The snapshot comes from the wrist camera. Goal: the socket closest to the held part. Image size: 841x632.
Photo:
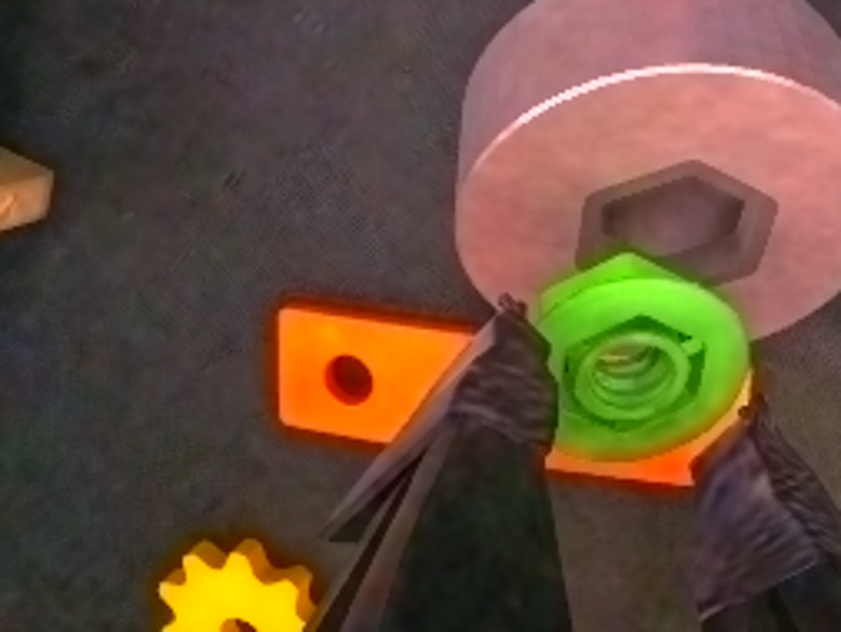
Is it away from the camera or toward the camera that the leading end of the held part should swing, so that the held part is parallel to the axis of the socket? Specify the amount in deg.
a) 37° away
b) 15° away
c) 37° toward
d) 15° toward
d
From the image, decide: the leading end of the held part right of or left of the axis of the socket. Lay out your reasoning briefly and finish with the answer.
Leading end at (617, 326), socket at (675, 236)
Gap along the axis ≈ 16.8 mm
Pushed straight in, it lands at (611, 242)
Its miss has a component of 64.0 px left
Scale that way ≈ 6.19 px/mm
Offset = 64.0 / 6.19 = 10.3 mm
=> Left
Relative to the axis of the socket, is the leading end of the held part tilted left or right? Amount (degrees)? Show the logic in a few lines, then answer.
Leading end at (617, 326)
10 mm back along its center line: (629, 369)
If it were straight, that would be at (621, 382)
The difference has a component of 9.5 px right
At about 6.94 px/mm, that's 9.5 / 6.94 = 1.4 mm
Its rear end leans asin(1.4 / 10) = 8° that way, so its leading end points left
=> Left, 8°
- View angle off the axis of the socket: 50°
